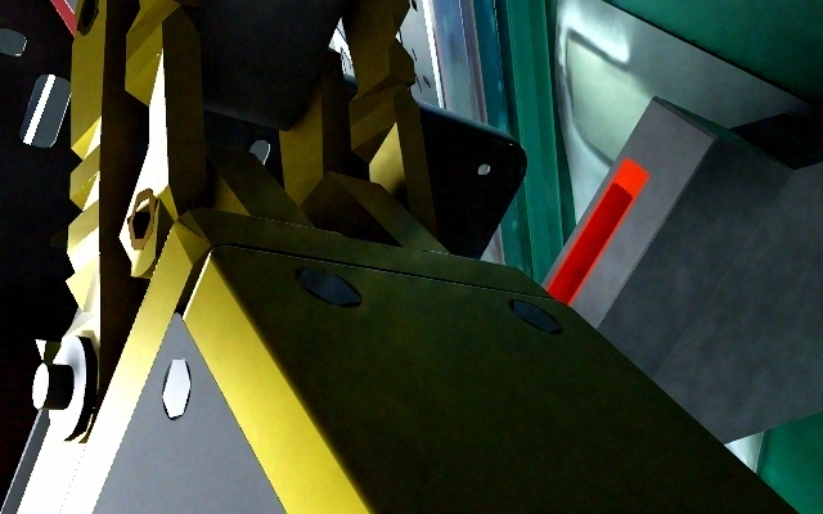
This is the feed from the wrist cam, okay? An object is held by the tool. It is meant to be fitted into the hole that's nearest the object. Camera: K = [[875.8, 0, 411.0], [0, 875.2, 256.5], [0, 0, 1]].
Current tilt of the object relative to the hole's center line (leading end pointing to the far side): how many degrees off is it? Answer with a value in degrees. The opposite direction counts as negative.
4
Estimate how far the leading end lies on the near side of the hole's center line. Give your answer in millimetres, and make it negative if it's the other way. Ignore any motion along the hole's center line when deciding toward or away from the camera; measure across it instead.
-2.8
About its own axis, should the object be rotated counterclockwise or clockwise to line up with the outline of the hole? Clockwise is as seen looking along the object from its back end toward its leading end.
Clockwise
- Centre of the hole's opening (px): (553, 303)
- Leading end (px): (466, 266)
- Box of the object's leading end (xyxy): [407, 150, 533, 374]
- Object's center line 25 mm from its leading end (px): (391, 249)
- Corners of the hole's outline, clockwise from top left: (614, 180), (633, 196), (498, 417), (484, 397)
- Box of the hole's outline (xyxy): [484, 180, 633, 417]
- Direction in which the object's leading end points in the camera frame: [0.79, 0.18, 0.58]
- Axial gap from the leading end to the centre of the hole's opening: 30.5 mm
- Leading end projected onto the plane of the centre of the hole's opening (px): (551, 289)
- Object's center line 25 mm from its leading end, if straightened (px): (388, 245)
